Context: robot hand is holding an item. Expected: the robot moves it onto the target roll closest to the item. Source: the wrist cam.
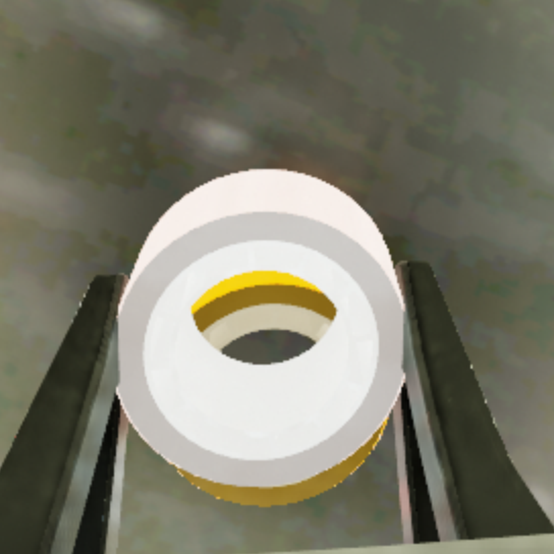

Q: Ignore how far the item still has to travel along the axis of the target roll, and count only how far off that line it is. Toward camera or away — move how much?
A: 20.2 mm away from the camera.
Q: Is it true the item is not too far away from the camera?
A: Yes
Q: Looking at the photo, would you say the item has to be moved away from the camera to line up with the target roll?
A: Yes
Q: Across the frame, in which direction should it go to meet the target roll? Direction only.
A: right
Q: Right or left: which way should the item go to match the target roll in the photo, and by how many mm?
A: Right, 1.7 mm
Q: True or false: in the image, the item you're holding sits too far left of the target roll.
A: True
